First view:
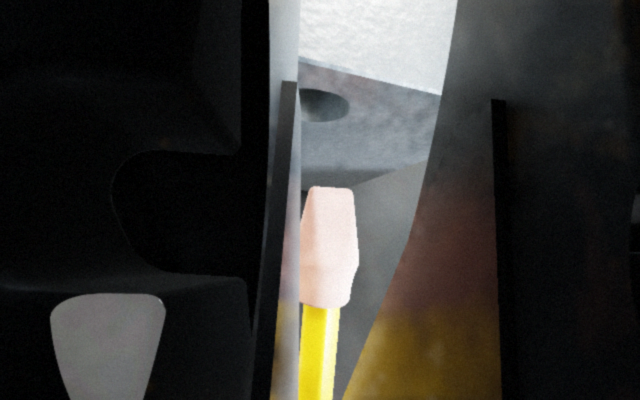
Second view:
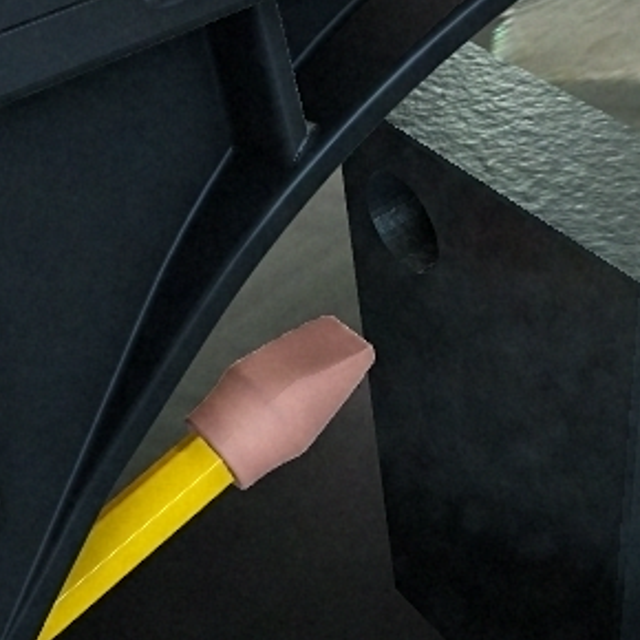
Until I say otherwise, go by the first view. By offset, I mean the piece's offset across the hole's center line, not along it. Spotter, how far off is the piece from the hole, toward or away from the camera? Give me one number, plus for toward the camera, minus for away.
-8 mm

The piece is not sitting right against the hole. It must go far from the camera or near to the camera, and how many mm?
Near to the camera, by 8 mm.

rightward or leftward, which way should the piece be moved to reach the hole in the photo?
leftward

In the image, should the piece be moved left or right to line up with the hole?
Left

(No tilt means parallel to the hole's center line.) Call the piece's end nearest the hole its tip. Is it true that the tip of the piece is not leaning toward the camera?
No

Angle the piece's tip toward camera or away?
away

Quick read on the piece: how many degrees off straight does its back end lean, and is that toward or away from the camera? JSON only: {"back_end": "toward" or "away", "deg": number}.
{"back_end": "away", "deg": 12}
